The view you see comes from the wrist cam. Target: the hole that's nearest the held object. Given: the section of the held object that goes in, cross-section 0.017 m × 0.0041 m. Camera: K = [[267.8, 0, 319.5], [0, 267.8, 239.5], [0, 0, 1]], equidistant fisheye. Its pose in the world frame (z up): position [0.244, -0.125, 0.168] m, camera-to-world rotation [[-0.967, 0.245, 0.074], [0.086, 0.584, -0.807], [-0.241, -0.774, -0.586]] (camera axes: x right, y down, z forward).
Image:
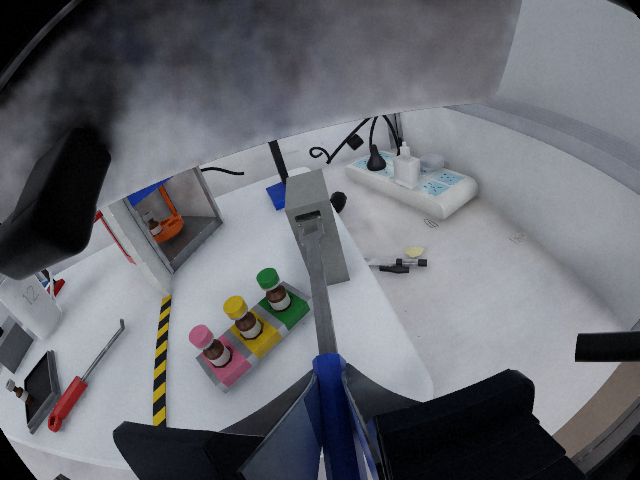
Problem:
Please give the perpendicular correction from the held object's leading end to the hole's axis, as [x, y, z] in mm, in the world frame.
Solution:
[1.1, 0.0, -2.0]
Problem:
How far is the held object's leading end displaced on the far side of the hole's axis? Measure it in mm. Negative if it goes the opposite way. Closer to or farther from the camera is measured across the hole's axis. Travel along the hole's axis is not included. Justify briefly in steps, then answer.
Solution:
Leading end at (309, 220), hole at (307, 216)
Gap along the axis ≈ 9.3 mm
Pushed straight in, it lands at (308, 213)
Its miss has a component of 2.7 px nearer to the camera
Scale that way ≈ 1.22 px/mm
Offset = 2.7 / 1.22 = 2.2 mm
=> -2.2
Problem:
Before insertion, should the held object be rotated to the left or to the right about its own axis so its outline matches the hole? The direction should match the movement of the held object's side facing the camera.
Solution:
Right
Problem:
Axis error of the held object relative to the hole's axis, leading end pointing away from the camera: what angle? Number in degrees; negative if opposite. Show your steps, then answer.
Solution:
Leading end at (309, 220)
50 mm back along its center line: (317, 277)
If it were straight, that would be at (314, 271)
The difference has a component of 6.2 px further from the camera
At about 1.37 px/mm, that's 6.2 / 1.37 = 4.5 mm
Its tail end leans asin(4.5 / 50) = 5° that way, so its leading end points nearer to the camera
=> -5
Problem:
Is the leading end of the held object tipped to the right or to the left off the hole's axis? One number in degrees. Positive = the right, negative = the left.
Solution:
-1
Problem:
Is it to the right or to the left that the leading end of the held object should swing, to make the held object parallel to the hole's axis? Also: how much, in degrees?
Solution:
Right, 1 deg
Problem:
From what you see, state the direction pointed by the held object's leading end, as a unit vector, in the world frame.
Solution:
[0.00, -1.00, 0.09]
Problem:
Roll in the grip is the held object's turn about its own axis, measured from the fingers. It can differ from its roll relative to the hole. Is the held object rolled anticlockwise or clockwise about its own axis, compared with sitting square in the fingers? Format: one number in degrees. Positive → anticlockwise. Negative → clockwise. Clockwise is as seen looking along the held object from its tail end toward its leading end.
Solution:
11
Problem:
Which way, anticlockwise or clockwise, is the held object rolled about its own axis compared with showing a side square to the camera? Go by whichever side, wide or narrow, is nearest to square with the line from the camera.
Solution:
Anticlockwise
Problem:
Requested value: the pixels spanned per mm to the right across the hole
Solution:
1.4
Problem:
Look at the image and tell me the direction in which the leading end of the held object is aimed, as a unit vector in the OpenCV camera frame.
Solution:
[-0.11, -0.65, 0.75]
